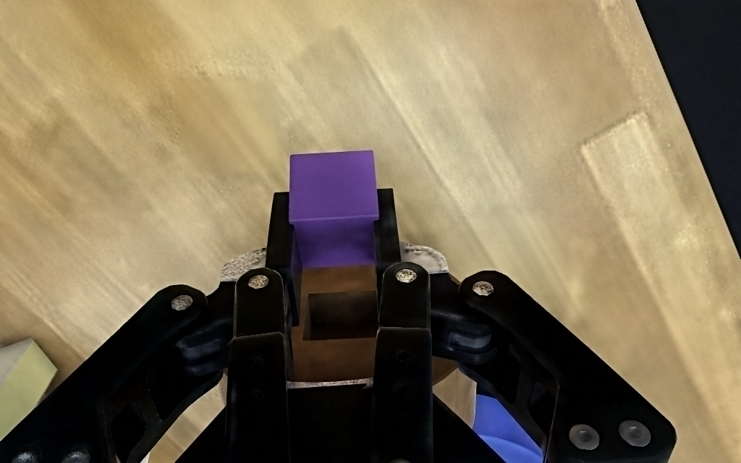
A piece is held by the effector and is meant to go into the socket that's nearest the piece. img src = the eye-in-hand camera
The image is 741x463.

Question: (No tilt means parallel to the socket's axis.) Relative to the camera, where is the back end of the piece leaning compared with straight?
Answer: Toward the camera
